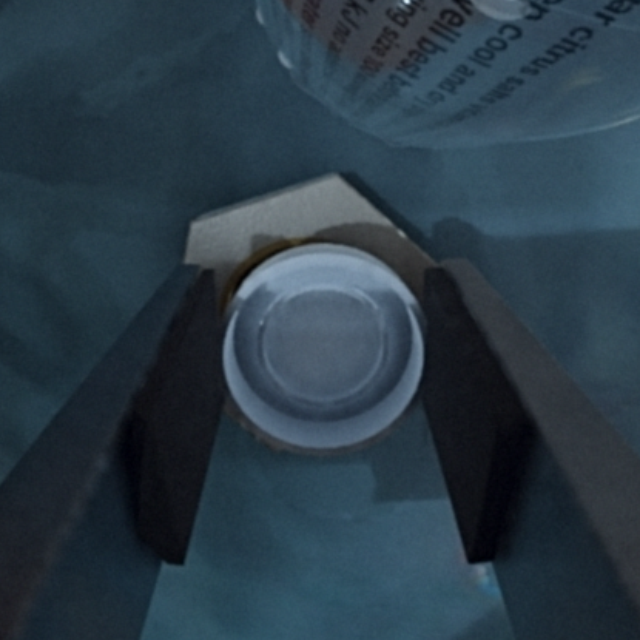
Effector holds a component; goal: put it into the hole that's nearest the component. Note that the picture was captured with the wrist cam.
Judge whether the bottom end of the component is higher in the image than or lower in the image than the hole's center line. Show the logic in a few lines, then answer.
Leading end at (322, 338), hole at (304, 323)
Gap along the axis ≈ 29.7 mm
Pushed straight in, it lands at (318, 299)
Its miss has a component of 24.2 px up in the image
Scale that way ≈ 4.22 px/mm
Offset = 24.2 / 4.22 = 5.7 mm
Answer: Higher
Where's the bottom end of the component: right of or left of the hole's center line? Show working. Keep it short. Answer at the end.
Leading end at (322, 338), hole at (304, 323)
Gap along the axis ≈ 29.7 mm
Pushed straight in, it lands at (318, 299)
Its miss has a component of 13.2 px right
Scale that way ≈ 4.42 px/mm
Offset = 13.2 / 4.42 = 3.0 mm
Answer: Right
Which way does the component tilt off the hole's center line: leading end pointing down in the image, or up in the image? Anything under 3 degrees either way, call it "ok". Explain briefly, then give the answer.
Leading end at (322, 338)
10 mm back along its center line: (323, 356)
If it were straight, that would be at (325, 357)
The difference has a component of 0.5 px up in the image
At about 5.84 px/mm, that's 0.5 / 5.84 = 0.1 mm
Its rear end leans asin(0.1 / 10) = 1° that way, so its leading end points down in the image
Answer: ok
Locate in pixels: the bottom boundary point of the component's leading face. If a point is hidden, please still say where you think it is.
(321, 425)
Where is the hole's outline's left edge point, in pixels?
(224, 322)
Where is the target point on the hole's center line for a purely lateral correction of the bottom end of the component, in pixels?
(305, 368)
